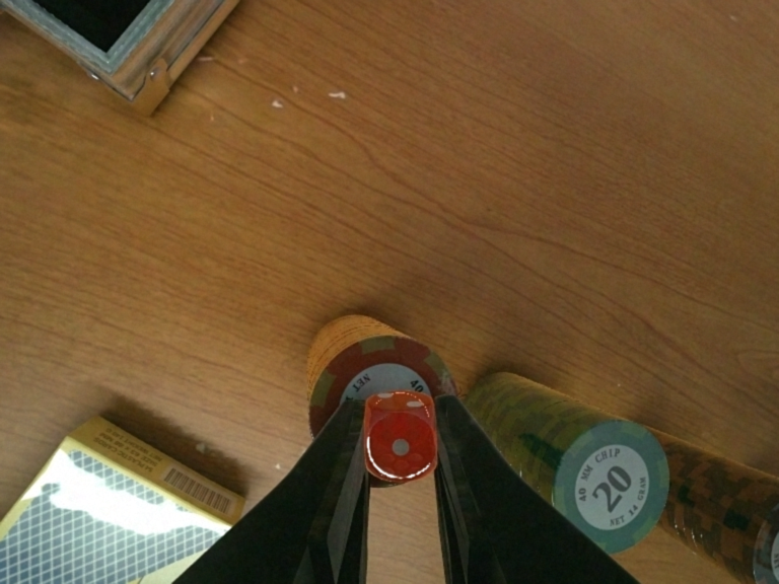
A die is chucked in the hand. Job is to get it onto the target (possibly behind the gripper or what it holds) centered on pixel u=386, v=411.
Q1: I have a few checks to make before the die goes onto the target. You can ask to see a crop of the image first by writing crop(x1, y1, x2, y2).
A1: crop(180, 230, 500, 550)
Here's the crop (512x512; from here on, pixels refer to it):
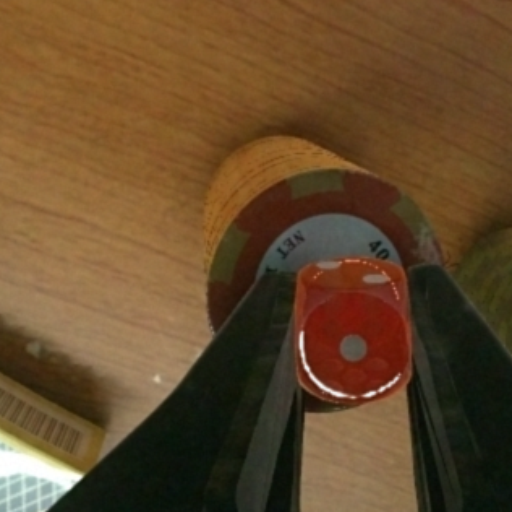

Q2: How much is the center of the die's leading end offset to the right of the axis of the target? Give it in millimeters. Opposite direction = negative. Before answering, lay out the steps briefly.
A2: Leading end at (352, 304), target at (331, 290)
Gap along the axis ≈ 2.1 mm
Pushed straight on, it lands at (349, 300)
Its miss has a component of 18.4 px right
Scale that way ≈ 6.03 px/mm
Offset = 18.4 / 6.03 = 3.1 mm
Answer: 3.1

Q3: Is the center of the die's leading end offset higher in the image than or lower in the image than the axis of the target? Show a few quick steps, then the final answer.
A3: Leading end at (352, 304), target at (331, 290)
Gap along the axis ≈ 2.1 mm
Pushed straight on, it lands at (349, 300)
Its miss has a component of 10.9 px toward the bottom of the picture
Scale that way ≈ 6.14 px/mm
Offset = 10.9 / 6.14 = 1.8 mm
Answer: lower

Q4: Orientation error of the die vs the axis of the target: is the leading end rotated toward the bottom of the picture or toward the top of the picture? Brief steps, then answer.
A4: Leading end at (352, 304)
10 mm back along its center line: (352, 330)
If it were straight, that would be at (368, 327)
The difference has a component of 2.1 px toward the bottom of the picture
At about 6.91 px/mm, that's 2.1 / 6.91 = 0.3 mm
Its tail end leans asin(0.3 / 10) = 2° that way, so its leading end points toward the top of the picture
Answer: up

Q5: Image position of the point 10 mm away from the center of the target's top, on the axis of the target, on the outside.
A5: (344, 312)

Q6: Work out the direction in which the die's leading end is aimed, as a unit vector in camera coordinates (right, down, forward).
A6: [0.02, -0.05, 1.00]
